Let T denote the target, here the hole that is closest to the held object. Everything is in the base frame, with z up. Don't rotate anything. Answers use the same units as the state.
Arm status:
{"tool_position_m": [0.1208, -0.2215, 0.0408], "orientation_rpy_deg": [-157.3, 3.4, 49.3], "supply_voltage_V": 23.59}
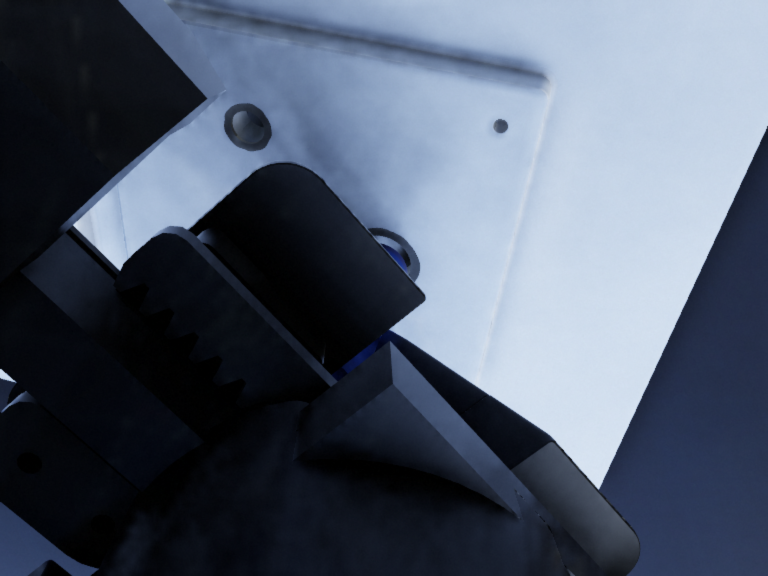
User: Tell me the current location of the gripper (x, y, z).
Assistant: [0.1208, -0.2215, 0.0408]
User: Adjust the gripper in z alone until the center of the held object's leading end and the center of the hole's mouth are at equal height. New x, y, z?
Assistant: [0.1208, -0.2215, 0.0376]
